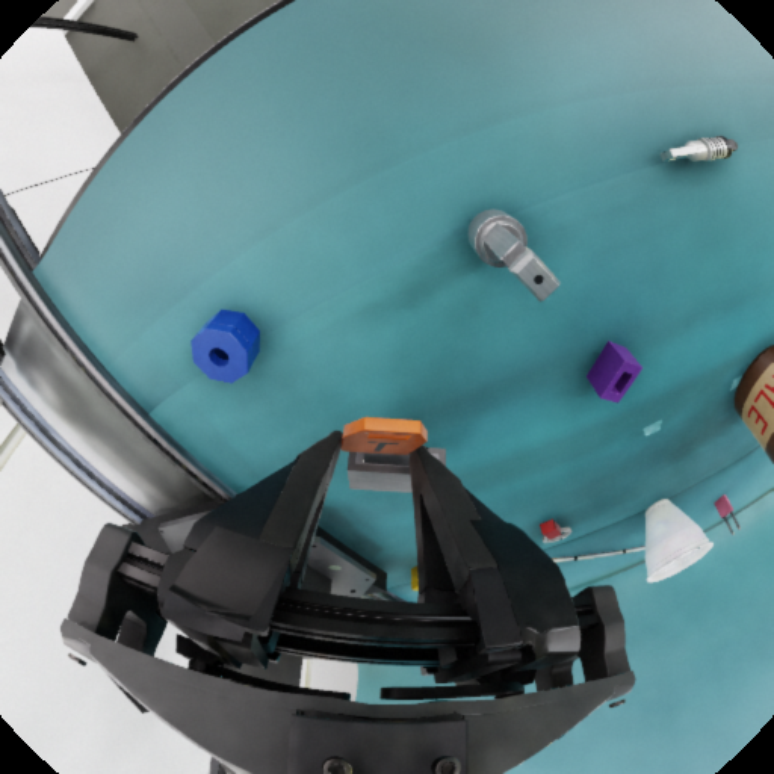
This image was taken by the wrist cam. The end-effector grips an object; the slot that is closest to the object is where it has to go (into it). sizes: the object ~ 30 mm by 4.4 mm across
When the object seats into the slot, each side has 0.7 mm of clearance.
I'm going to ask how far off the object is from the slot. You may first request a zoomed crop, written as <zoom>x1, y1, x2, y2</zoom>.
<zoom>290, 380, 470, 560</zoom>
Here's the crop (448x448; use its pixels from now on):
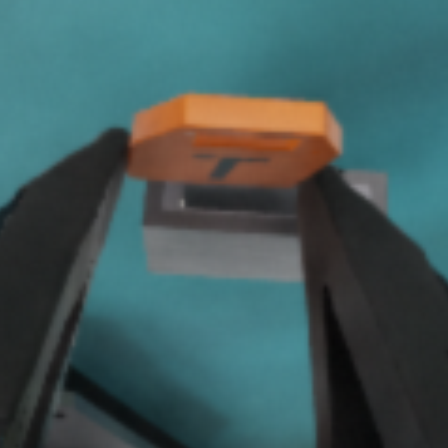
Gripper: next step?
Swing the object's back end 6° left and 7° to the far side, pivoting on its leading end. Move the object 11.3 mm right and 0.7 mm to the near side. Then slide it straight in.
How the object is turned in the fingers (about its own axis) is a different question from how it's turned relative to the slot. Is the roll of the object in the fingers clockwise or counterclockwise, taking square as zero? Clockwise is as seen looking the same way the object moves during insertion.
Counterclockwise
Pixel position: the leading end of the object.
(210, 171)
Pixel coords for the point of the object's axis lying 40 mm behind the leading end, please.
(245, 126)
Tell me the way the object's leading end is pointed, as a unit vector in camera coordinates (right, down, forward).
[-0.15, 0.32, 0.93]
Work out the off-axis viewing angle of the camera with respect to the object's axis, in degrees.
11°
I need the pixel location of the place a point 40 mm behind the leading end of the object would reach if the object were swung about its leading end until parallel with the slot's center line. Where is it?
(223, 86)
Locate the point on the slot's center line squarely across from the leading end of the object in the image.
(270, 191)
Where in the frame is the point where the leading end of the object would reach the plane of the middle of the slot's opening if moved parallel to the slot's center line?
(209, 179)
